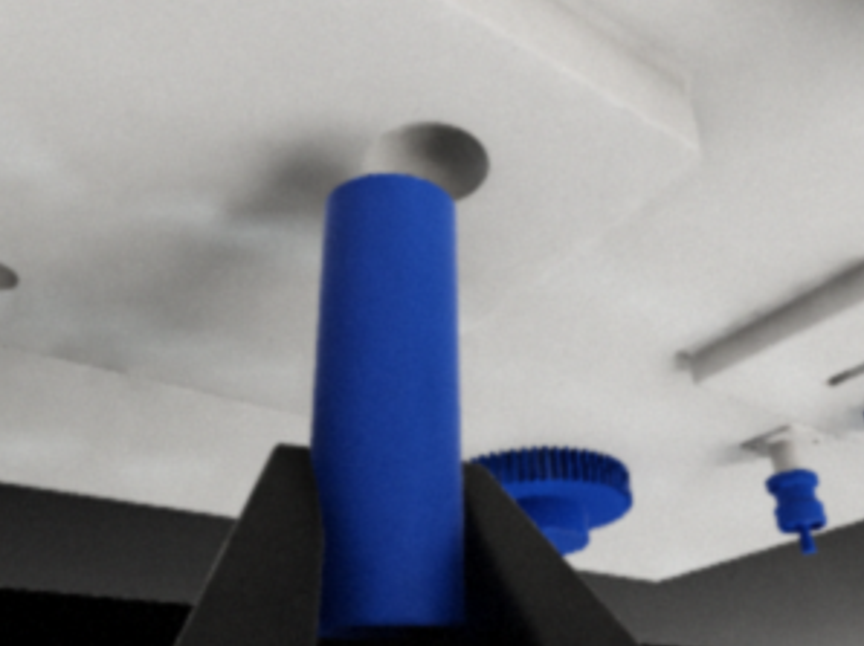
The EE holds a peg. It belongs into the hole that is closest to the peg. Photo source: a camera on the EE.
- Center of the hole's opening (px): (426, 167)
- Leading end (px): (391, 209)
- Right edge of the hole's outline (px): (488, 167)
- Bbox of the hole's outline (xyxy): [364, 123, 487, 206]
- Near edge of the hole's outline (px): (427, 122)
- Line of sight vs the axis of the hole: 48°
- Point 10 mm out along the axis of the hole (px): (428, 226)
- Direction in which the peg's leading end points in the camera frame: [-0.03, -0.91, 0.42]
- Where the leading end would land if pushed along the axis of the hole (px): (390, 137)
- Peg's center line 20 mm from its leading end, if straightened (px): (391, 352)
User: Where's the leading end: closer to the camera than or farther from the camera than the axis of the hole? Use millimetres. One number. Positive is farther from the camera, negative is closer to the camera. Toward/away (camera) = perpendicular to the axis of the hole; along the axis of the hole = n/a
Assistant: -6
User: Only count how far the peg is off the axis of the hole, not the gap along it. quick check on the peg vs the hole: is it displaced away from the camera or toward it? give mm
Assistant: toward the camera, 6 mm
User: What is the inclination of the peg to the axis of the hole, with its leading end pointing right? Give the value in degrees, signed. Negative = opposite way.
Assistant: +1
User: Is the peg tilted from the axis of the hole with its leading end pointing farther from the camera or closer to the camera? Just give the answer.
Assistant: Closer
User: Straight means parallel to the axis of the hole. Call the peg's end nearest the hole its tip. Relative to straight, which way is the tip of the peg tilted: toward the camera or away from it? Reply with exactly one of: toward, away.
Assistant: toward
